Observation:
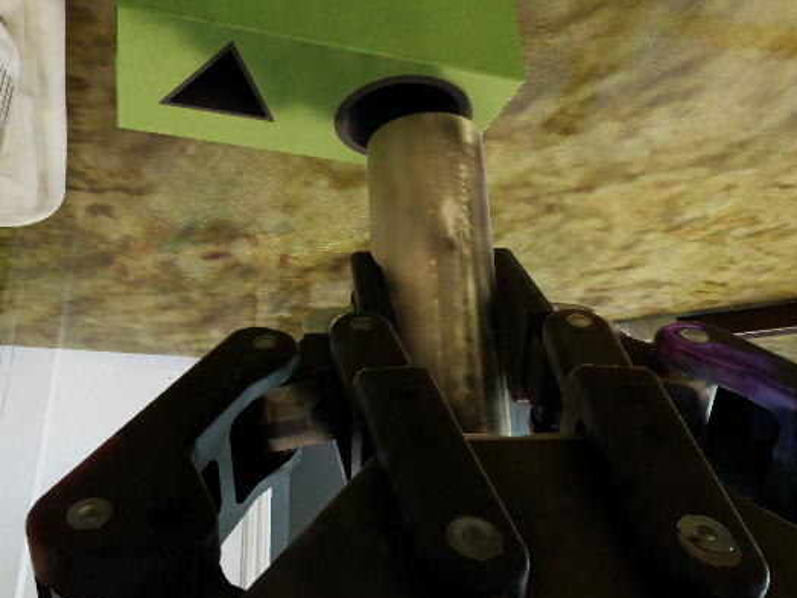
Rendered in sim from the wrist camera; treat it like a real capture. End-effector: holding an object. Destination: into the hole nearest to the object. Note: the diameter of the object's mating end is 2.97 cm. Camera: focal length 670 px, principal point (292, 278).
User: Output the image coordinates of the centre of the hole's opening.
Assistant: (402, 121)
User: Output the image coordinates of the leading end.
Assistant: (423, 143)
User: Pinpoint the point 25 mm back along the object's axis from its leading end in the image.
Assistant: (429, 229)
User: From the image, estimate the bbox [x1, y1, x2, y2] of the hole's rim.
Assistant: [345, 82, 461, 154]
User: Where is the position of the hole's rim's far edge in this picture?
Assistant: (405, 153)
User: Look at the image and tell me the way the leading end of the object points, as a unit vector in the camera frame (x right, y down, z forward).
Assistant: [0.01, -0.94, 0.35]
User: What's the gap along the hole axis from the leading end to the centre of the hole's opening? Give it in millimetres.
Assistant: 7.8 mm
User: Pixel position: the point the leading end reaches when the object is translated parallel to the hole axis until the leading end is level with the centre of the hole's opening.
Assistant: (421, 119)
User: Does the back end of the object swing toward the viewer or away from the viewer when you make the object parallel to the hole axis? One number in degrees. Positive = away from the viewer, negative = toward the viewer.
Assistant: -4
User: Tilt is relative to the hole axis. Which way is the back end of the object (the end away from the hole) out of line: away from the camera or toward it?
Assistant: Away from the camera
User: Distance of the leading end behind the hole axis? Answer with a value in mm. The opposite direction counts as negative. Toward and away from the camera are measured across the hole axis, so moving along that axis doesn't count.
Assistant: -0.1
